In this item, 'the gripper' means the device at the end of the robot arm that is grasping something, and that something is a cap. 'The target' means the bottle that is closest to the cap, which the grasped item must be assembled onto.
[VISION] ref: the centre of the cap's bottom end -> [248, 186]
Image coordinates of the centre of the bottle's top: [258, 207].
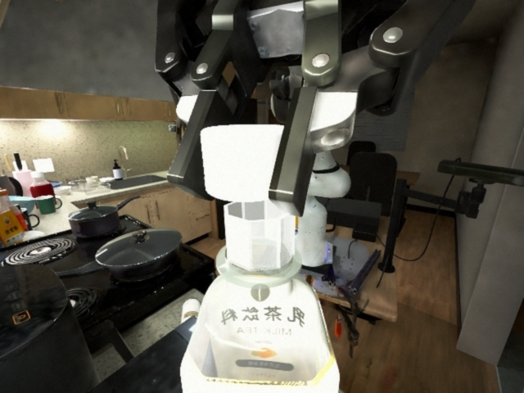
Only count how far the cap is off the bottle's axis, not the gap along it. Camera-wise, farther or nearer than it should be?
Farther

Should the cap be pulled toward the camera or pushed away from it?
pulled

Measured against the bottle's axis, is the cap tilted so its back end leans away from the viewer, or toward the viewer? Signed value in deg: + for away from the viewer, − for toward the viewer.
-7
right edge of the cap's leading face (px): [290, 185]
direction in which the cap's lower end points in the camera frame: [0.03, 0.91, 0.41]
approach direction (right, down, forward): [0.01, 0.96, 0.30]
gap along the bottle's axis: 6.1 mm
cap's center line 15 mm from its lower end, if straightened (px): [247, 146]
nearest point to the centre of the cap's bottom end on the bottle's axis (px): [258, 191]
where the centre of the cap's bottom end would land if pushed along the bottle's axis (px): [248, 202]
